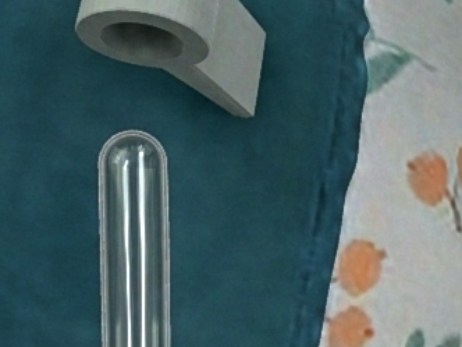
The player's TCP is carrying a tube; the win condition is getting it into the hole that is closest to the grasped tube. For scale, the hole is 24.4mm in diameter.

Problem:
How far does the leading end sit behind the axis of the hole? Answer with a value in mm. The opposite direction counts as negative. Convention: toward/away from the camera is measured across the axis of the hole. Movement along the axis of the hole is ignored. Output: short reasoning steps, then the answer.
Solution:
Leading end at x=131, y=131, hole at x=142, y=41
Gap along the axis ≈ 25.9 mm
Pushed straight in, it lands at x=147, y=52
Its miss has a component of 9.8 px away from the viewer
Scale that way ≈ 1.32 px/mm
Offset = 9.8 / 1.32 = 7.4 mm
Final answer: 7.4
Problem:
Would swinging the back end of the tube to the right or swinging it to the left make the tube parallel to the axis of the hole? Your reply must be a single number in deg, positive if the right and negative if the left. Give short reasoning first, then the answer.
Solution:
Leading end at x=131, y=131
50 mm back along its center line: x=135, y=302
If it were straight, that would be at x=99, y=299
The difference has a component of 35.9 px to the right
At about 3.46 px/mm, that's 35.9 / 3.46 = 10.4 mm
Its back end leans asin(10.4 / 50) = 12° that way, so its leading end points to the left
Final answer: -12
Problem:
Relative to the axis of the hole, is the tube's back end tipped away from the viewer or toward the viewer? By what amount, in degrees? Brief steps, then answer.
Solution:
If it were straight, the tube would be seen about 76° from end-on
It's seen about 74° from end-on
Its back end leans 76 - 74 = 2° toward the viewer, so its leading end points away from the viewer
Final answer: 2° toward
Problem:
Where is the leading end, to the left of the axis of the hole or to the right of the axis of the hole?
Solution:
Right
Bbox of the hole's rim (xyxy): [99, 22, 184, 59]
